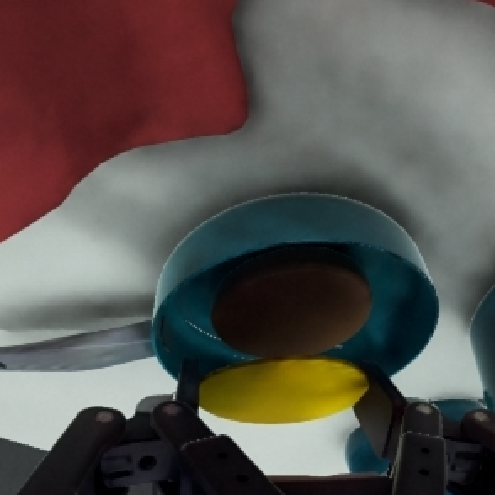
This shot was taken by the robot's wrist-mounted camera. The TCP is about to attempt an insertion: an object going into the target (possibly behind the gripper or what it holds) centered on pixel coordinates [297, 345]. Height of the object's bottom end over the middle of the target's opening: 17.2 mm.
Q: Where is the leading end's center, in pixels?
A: (281, 392)
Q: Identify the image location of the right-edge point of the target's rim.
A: (432, 327)
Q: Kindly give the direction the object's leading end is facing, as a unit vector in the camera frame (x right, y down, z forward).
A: [0.04, -0.83, 0.55]
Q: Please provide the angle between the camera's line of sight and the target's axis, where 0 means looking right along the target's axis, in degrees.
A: 59°
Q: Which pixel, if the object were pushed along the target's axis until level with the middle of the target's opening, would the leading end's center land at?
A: (277, 352)
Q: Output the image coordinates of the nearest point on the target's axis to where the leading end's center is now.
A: (301, 385)
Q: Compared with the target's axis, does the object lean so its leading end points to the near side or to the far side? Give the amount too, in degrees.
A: near side, 4°
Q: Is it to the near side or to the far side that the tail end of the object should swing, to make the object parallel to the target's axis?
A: near side
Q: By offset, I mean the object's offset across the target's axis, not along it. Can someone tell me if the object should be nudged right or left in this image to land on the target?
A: It should be nudged right.
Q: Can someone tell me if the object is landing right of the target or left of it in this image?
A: It's landing left of it.
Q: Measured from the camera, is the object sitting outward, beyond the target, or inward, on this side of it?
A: Outward
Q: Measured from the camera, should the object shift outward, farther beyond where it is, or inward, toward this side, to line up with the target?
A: Inward
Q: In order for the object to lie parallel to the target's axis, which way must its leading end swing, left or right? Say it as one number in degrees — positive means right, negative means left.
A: -2
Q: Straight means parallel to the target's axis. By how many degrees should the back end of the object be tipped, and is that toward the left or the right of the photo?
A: 2°, toward the right.
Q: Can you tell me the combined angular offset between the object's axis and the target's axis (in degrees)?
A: 5°
